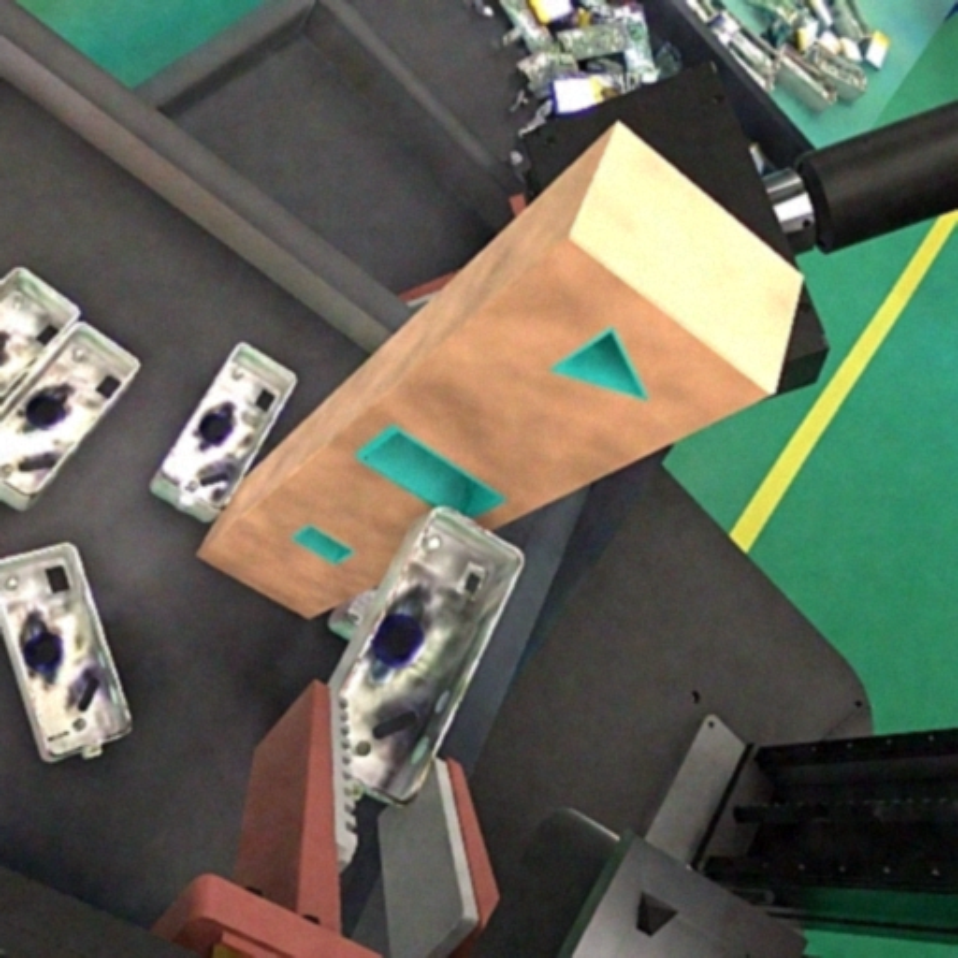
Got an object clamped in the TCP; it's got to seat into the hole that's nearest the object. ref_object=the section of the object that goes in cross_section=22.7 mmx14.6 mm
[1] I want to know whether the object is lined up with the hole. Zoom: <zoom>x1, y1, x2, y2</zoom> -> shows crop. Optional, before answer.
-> <zoom>240, 368, 830, 958</zoom>
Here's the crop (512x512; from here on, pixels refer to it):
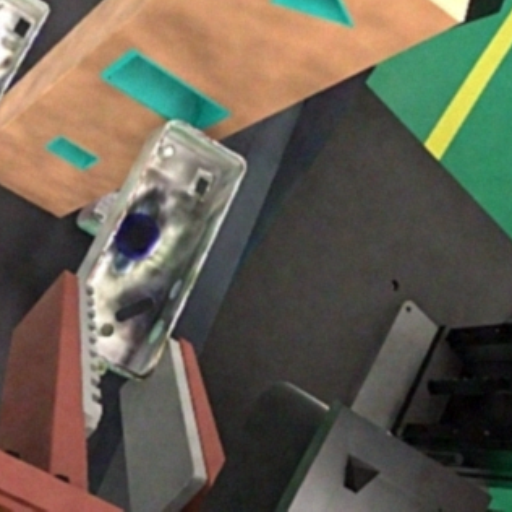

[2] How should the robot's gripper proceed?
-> Tilt the object's tail end 3.6 degrees to the right and 8.3 degrees nearer to the camera, pivoting on its leading end. Roll it 5.6 degrees clockwise, as seen from its tail end. Move the object 13.3 mm to the left. Then push it straight in.

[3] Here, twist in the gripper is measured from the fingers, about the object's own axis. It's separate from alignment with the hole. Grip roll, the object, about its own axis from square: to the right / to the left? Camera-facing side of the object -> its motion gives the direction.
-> Left

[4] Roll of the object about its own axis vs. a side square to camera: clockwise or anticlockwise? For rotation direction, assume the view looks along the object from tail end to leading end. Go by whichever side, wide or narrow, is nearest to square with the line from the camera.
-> Clockwise

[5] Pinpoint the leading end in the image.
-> [202, 139]

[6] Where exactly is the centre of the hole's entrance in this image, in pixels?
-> [164, 94]

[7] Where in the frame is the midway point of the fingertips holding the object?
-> [104, 340]

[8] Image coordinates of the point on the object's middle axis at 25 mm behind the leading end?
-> [158, 229]

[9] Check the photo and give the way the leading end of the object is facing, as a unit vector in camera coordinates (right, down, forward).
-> [0.42, -0.83, 0.36]

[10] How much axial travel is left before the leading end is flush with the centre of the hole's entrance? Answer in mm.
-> 7.5 mm

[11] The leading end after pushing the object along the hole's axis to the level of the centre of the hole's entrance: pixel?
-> [213, 114]
